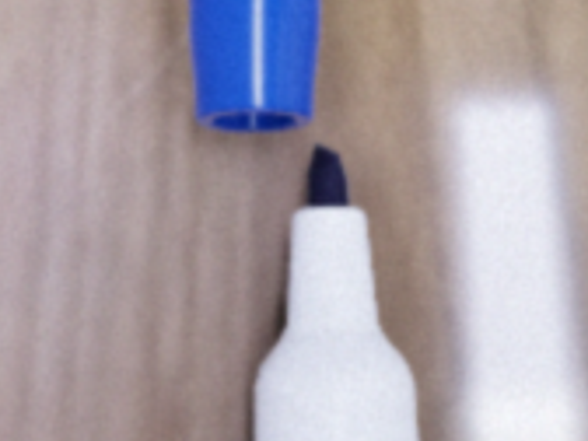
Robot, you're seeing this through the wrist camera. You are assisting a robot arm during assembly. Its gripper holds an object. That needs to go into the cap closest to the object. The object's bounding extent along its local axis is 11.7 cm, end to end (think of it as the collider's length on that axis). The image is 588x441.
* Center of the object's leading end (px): (322,140)
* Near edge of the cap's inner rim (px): (252,113)
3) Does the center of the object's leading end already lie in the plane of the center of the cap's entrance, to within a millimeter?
No
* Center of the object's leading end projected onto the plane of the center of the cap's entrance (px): (321,117)
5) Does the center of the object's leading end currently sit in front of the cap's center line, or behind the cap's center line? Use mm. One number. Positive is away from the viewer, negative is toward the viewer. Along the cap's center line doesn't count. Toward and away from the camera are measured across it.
-2.5
